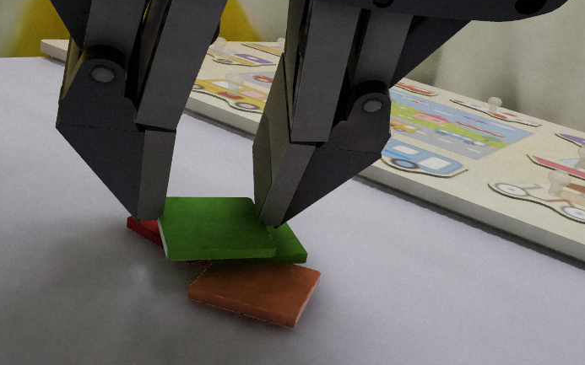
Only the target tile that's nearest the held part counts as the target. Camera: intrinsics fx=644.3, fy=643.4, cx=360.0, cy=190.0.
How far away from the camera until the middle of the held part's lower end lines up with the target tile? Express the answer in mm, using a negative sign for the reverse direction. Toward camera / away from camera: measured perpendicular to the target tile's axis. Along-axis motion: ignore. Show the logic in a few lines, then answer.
Lower end at (212, 231), target tile at (249, 231)
Gap along the axis ≈ 2.6 mm
Pushed straight on, it lands at (211, 240)
Its miss has a component of 14.9 px nearer to the camera
Scale that way ≈ 1.61 px/mm
Offset = 14.9 / 1.61 = 9.3 mm
Final answer: 9.3

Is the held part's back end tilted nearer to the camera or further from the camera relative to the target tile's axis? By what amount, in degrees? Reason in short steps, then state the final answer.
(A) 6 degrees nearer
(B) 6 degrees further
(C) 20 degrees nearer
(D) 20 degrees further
Lower end at (212, 231)
10 mm back along its center line: (217, 196)
If it were straight, that would be at (218, 194)
The difference has a component of 1.6 px nearer to the camera
At about 1.49 px/mm, that's 1.6 / 1.49 = 1.1 mm
Its back end leans asin(1.1 / 10) = 6° that way, so its lower end points further from the camera
Final answer: A

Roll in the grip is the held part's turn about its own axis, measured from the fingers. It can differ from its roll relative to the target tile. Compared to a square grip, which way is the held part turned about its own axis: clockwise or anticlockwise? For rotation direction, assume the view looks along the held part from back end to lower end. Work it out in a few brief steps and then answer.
Across its lower end, its midline runs from (159, 232) to (261, 230)
Square in the fingers, that would run from (159, 228) to (263, 233)
So it's rolled about 7° anticlockwise
Final answer: Anticlockwise

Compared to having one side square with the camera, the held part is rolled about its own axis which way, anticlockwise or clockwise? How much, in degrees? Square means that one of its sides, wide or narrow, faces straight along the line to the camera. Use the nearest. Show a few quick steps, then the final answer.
Across its lower end, its midline runs from (159, 232) to (261, 230)
Square to the camera, that would run from (159, 225) to (263, 237)
So it's rolled about 15° anticlockwise
Final answer: Anticlockwise, 15 degrees

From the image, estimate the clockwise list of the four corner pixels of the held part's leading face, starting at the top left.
(152, 206), (249, 206), (275, 257), (166, 261)

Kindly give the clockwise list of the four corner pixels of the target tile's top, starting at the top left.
(192, 209), (281, 213), (309, 254), (210, 252)

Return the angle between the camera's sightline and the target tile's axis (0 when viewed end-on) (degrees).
66 degrees

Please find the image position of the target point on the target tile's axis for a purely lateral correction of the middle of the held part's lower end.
(250, 222)

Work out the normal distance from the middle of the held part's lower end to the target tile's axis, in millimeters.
13.1 mm
